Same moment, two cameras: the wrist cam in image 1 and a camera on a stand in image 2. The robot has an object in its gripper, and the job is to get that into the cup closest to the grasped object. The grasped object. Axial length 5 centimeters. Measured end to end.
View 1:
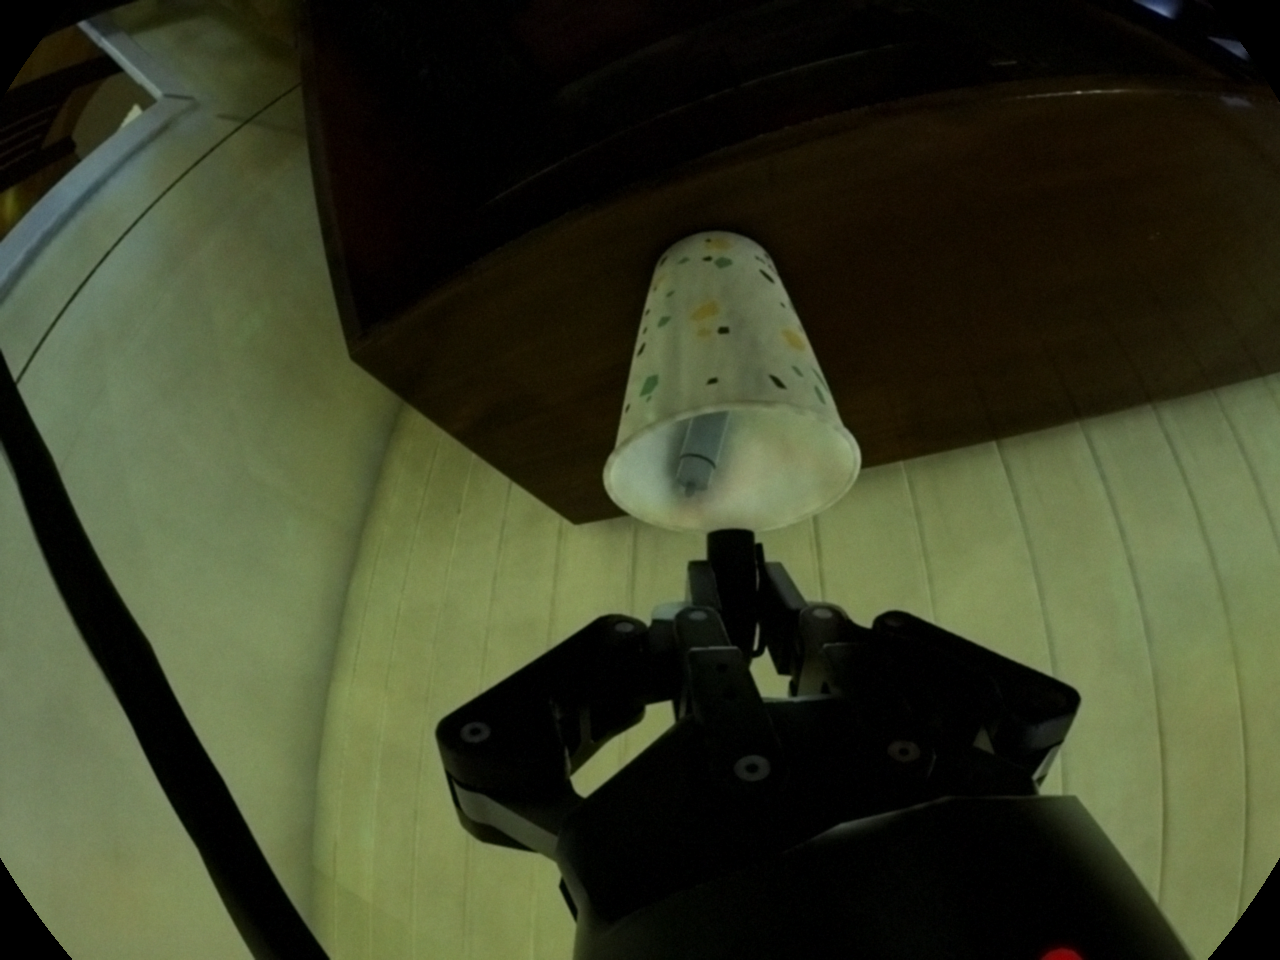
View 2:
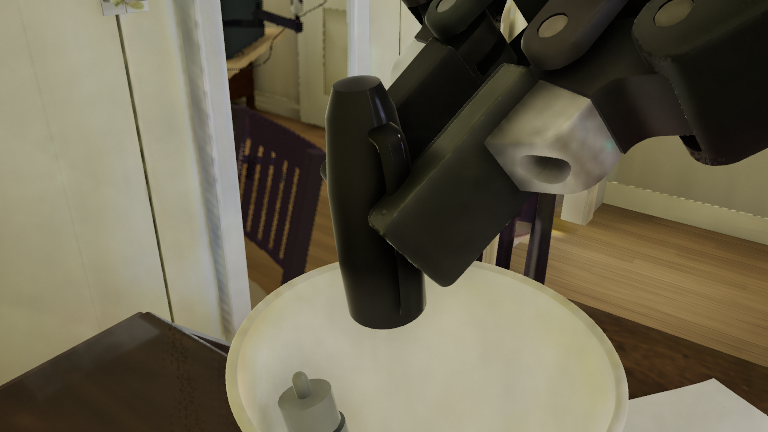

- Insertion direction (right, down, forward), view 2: [0.00, 0.90, 0.44]
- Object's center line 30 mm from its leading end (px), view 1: (732, 620)
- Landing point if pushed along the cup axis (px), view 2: (386, 359)
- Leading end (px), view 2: (387, 302)
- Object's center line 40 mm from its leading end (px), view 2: (363, 131)
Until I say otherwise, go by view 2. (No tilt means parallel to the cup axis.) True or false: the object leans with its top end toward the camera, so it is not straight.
True
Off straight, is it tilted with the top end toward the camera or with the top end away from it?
Top toward
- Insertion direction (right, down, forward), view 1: [0.04, -0.87, 0.50]
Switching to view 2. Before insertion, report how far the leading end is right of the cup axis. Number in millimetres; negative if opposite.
-8.1
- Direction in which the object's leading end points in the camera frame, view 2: [0.11, 0.85, 0.51]
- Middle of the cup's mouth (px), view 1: (732, 483)
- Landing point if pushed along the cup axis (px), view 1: (728, 496)
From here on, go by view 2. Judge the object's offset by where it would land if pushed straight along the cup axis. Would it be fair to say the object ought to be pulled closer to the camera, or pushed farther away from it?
pushed
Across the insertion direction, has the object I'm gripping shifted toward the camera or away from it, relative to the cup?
It has shifted toward the camera.
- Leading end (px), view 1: (730, 535)
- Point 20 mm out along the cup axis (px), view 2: (425, 273)
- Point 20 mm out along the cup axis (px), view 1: (734, 536)
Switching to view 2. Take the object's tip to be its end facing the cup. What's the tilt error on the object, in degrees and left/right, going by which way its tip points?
6° right
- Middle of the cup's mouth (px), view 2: (422, 346)
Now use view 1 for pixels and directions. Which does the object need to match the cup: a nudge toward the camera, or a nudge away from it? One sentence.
It needs a nudge toward the camera.
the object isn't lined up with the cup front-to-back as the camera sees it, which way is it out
back, away from the camera
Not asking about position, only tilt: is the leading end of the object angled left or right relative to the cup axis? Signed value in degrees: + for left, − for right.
0
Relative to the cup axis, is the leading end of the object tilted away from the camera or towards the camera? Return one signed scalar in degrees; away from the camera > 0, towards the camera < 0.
-8
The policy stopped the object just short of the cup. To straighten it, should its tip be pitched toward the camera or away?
Its tip should be pitched away from the camera.
